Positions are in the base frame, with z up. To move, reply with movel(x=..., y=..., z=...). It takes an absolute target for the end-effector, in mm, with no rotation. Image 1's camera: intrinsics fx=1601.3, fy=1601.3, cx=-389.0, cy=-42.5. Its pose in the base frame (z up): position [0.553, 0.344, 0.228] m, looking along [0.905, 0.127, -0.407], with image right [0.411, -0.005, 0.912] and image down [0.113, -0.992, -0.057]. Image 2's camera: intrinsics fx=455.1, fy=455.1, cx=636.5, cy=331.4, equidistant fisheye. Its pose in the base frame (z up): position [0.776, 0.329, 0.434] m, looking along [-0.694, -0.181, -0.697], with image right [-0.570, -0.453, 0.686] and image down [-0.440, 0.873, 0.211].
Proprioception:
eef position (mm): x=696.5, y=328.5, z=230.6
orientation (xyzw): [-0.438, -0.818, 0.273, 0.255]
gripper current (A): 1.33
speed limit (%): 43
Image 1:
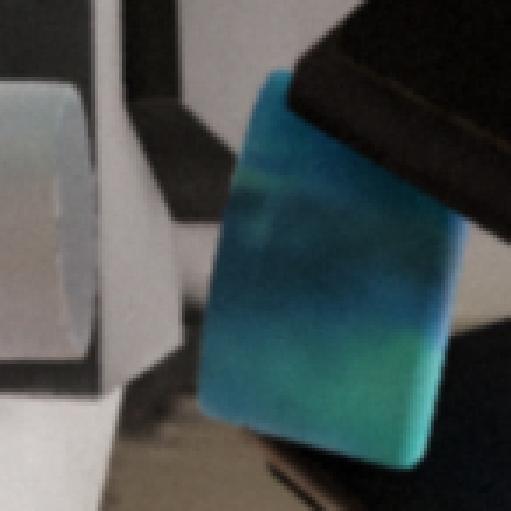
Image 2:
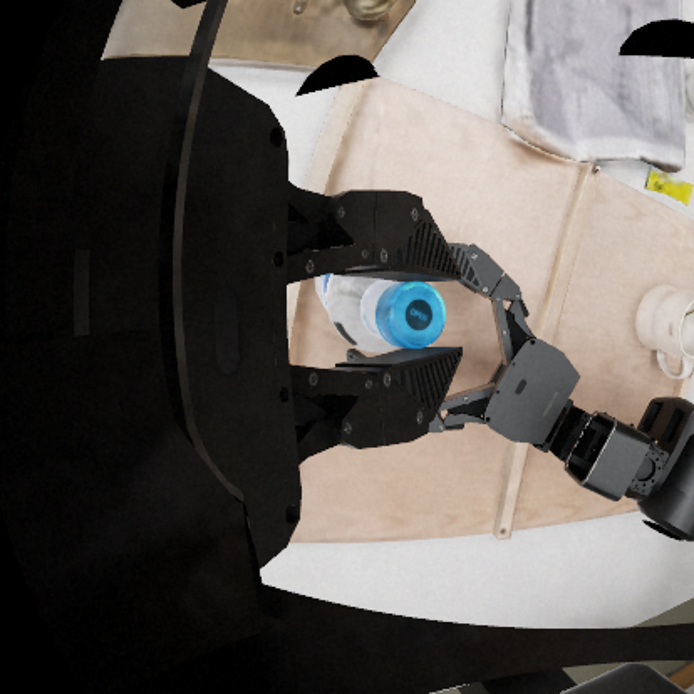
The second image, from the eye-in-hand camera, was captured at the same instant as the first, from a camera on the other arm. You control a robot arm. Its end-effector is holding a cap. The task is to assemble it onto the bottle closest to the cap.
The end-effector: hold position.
movel(x=696.5, y=328.5, z=230.6)
